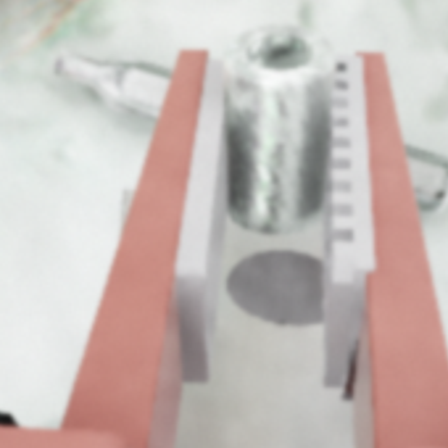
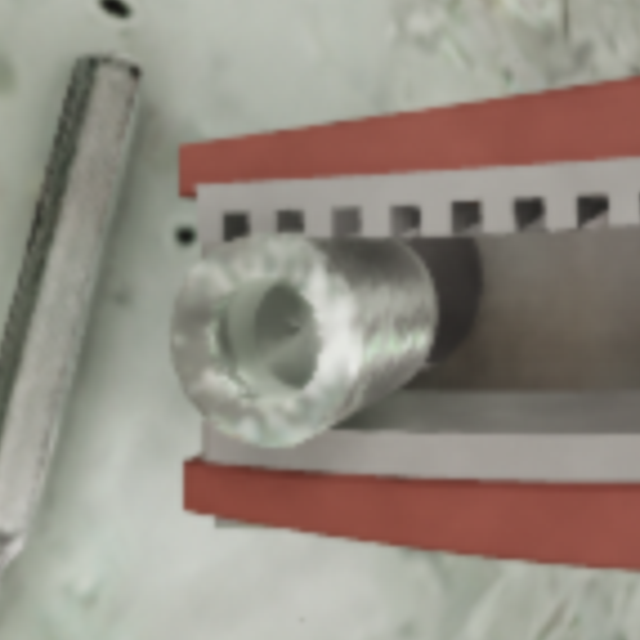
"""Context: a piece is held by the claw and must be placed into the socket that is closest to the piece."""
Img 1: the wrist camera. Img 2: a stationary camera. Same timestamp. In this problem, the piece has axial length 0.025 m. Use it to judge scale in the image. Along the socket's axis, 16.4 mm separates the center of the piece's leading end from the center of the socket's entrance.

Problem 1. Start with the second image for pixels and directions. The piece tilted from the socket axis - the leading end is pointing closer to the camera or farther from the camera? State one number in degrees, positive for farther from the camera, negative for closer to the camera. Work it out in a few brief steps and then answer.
Leading end at (368,312)
20 mm back along its center line: (291,334)
If it were straight, that would be at (257,306)
The difference has a component of 35.6 px closer to the camera
At about 13.01 px/mm, that's 35.6 / 13.01 = 2.7 mm
Its back end leans asin(2.7 / 20) = 8° that way, so its leading end points farther from the camera
Final answer: 8
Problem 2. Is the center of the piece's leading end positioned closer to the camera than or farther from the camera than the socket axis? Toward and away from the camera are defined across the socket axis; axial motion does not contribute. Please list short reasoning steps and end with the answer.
The second image: leading end at (368,312), socket at (405,281)
The first image: leading end at (276,206), socket at (287,288)
Let g be the gap along the axis, d the offset away from the second image's camera, and s the offset downward in the second image
s ≈ 3.3 mm
In the second image it looks 2.8 mm out along the axis: 0.35 g + 0.94 d - 0.04 s = 2.8
In the first image it looks 10.8 mm out along the axis: 0.77 g + 0.63 d + 0.01 s = 10.8
Solving: g = 16.4 mm, d = -3.0 mm
Final answer: Closer
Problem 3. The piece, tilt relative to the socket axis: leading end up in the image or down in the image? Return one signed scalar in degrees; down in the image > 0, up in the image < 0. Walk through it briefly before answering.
Leading end at (368,312)
20 mm back along its center line: (291,334)
If it were straight, that would be at (257,306)
The difference has a component of 23.8 px down in the image
At about 14.65 px/mm, that's 23.8 / 14.65 = 1.6 mm
Its back end leans asin(1.6 / 20) = 5° that way, so its leading end points up in the image
Final answer: -5
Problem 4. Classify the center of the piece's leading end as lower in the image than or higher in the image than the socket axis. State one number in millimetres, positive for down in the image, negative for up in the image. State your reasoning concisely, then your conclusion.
Leading end at (368,312), socket at (405,281)
Gap along the axis ≈ 16.4 mm
Pushed straight in, it lands at (429,315)
Its miss has a component of 32.2 px down in the image
Scale that way ≈ 9.82 px/mm
Offset = 32.2 / 9.82 = 3.3 mm
Final answer: 3.3
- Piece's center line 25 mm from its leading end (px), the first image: (279,53)
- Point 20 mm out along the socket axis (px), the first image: (305,177)
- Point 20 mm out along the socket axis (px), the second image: (324,269)
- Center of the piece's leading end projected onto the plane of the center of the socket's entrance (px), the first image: (263,297)
